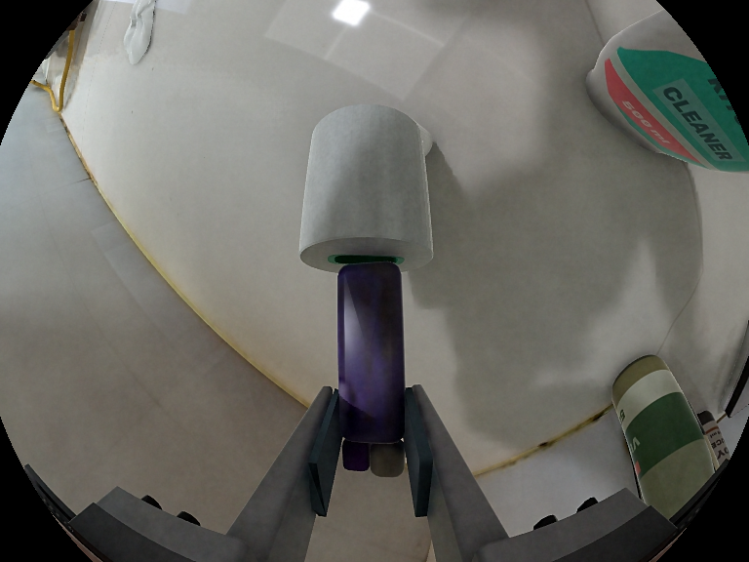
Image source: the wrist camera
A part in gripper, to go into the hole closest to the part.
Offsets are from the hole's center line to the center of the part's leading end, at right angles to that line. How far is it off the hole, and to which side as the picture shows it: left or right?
1 mm to the right
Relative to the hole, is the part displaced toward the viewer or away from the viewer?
Toward the viewer
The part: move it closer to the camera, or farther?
Farther
